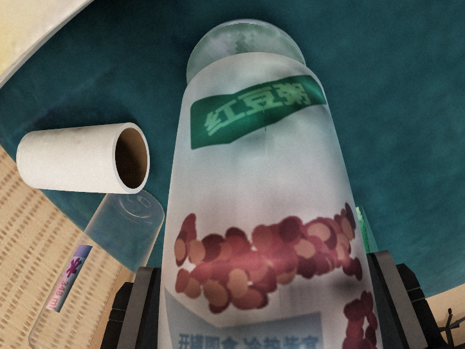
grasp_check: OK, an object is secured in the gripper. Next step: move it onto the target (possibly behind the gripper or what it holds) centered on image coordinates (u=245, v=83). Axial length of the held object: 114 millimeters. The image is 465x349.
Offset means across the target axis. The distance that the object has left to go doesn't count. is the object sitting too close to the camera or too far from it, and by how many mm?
too close to the camera, 1.9 mm
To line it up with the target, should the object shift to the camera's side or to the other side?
the other side
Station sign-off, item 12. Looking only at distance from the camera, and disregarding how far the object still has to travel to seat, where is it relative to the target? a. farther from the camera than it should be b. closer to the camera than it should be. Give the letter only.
b
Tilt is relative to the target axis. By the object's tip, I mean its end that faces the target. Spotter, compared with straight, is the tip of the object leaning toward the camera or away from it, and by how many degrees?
Toward the camera, 14°
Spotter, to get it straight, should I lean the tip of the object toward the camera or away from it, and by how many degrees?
Away from the camera, 14°
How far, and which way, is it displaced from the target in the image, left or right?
6.8 mm right
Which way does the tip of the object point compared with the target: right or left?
Left
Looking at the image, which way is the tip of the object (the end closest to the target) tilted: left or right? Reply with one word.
left
